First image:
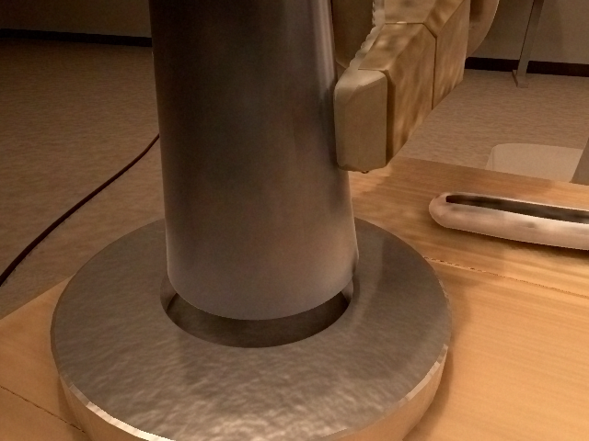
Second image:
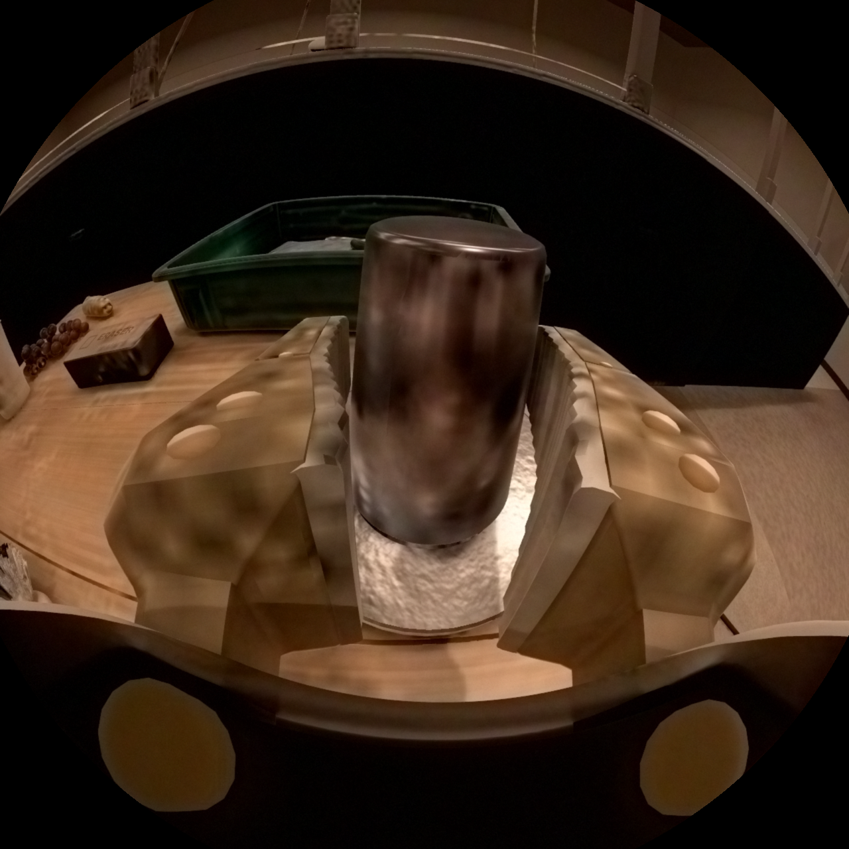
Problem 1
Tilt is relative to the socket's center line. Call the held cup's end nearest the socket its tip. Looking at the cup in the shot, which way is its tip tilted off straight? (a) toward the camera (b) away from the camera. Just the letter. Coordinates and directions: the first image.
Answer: b

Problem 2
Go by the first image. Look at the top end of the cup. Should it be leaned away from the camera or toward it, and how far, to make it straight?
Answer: Away from the camera, 4 degrees

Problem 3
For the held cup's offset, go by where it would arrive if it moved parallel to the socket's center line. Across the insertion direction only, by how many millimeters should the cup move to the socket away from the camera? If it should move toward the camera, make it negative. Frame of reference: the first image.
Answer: -3.4 mm

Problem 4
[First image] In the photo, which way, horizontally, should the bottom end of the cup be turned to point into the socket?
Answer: Left

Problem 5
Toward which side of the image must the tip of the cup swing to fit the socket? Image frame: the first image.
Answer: Left

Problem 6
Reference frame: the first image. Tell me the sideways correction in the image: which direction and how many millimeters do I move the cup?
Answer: Left, 2.5 mm
